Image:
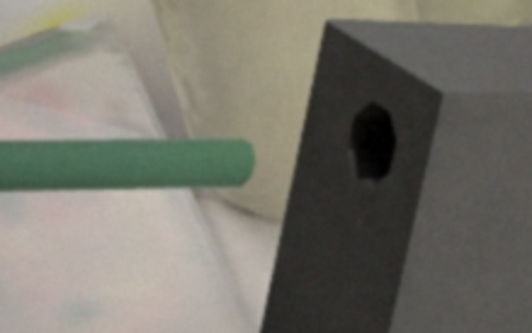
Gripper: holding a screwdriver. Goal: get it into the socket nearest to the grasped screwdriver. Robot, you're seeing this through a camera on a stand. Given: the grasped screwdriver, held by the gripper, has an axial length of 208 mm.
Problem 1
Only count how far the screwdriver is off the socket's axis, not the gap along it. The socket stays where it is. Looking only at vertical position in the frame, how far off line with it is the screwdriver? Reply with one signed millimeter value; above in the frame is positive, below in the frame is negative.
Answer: -1.7 mm

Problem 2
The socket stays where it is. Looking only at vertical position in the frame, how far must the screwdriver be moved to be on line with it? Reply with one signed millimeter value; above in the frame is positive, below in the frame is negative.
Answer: +1.7 mm

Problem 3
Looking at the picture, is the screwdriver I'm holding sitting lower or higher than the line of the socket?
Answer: lower

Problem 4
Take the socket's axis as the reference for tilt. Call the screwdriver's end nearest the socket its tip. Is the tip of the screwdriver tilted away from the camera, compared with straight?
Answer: Yes
